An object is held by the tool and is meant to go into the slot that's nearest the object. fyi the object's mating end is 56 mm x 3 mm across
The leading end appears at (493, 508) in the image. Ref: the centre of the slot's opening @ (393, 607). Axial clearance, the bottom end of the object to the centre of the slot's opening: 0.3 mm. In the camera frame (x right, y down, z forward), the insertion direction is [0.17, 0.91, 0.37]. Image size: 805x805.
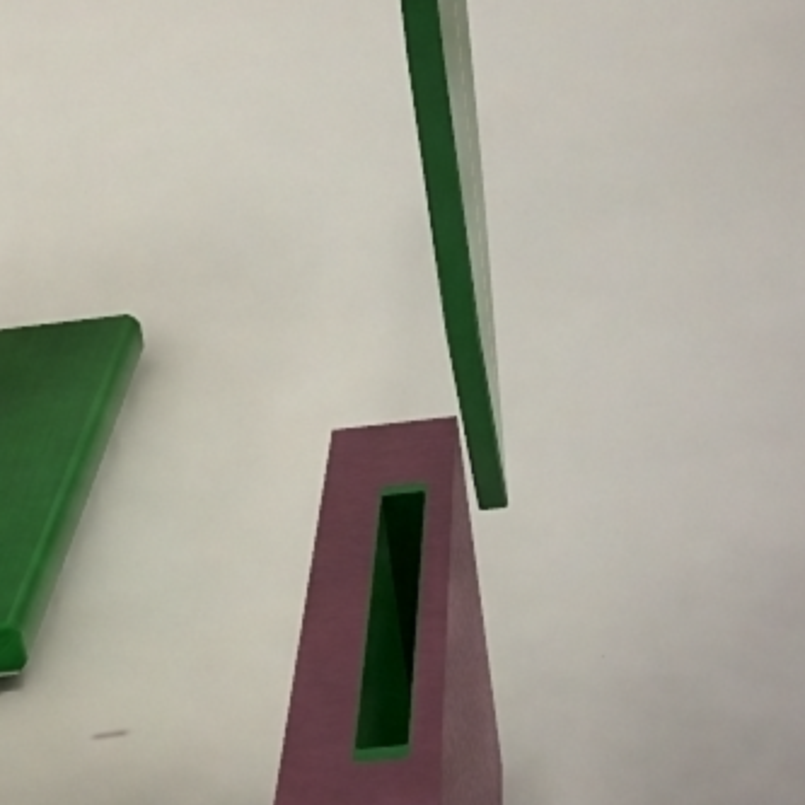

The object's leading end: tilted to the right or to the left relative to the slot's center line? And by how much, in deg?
left, 1°

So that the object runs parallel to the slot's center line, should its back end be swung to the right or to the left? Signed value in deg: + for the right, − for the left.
-1

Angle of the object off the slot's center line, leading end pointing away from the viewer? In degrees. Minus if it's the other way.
-4

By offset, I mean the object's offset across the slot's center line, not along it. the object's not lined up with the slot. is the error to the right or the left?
to the right

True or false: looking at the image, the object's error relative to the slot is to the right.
True

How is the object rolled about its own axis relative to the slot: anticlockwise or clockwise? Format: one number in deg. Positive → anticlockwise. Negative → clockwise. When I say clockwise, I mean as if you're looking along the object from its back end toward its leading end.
0

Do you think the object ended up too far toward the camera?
No

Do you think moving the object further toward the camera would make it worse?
No

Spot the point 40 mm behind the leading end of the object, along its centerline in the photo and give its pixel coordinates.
(451, 114)

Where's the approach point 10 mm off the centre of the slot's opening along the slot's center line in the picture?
(379, 510)

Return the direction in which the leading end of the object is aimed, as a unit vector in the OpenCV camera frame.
[0.14, 0.94, 0.30]

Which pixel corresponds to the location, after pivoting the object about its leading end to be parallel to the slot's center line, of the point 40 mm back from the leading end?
(445, 122)

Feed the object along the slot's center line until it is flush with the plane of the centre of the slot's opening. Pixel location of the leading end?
(493, 511)

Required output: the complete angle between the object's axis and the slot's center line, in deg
5°
